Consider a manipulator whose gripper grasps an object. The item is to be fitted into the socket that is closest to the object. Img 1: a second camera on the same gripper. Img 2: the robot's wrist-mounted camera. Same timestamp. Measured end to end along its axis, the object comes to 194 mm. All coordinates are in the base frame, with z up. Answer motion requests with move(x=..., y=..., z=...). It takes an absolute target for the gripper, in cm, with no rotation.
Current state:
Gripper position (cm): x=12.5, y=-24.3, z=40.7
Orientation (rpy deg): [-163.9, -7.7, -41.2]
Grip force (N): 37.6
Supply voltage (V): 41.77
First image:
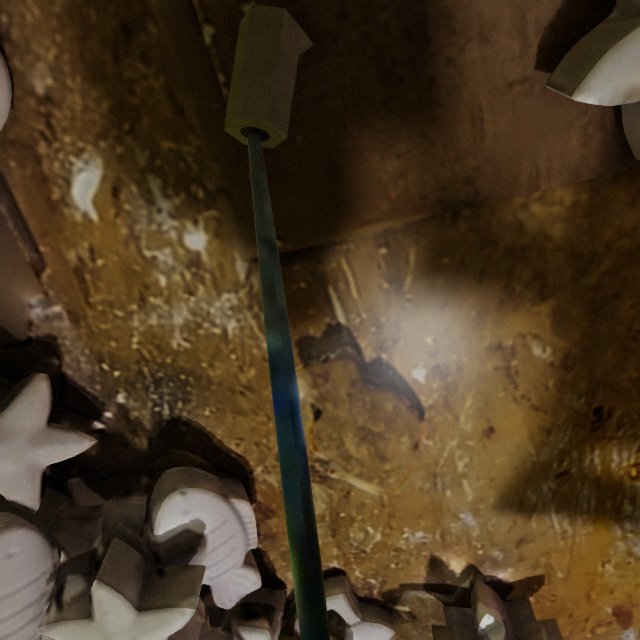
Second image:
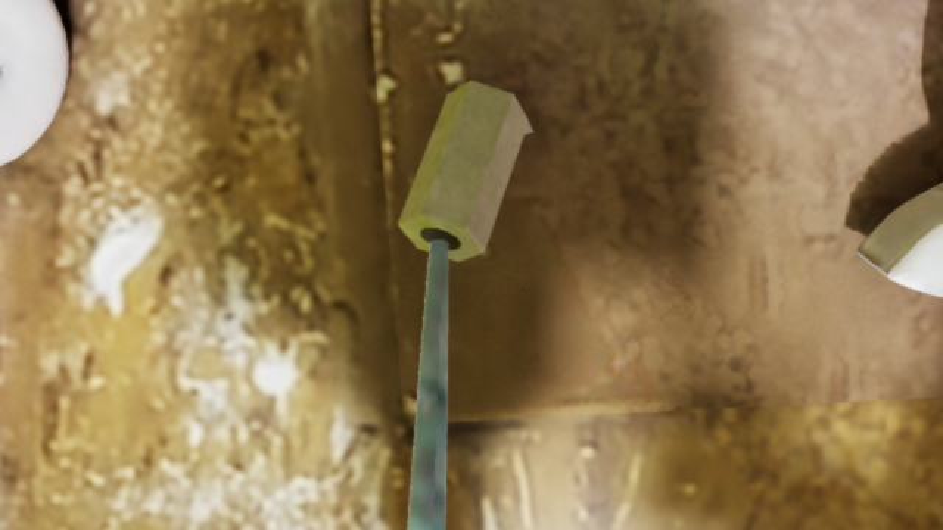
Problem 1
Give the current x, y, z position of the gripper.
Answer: x=12.5, y=-24.3, z=40.7
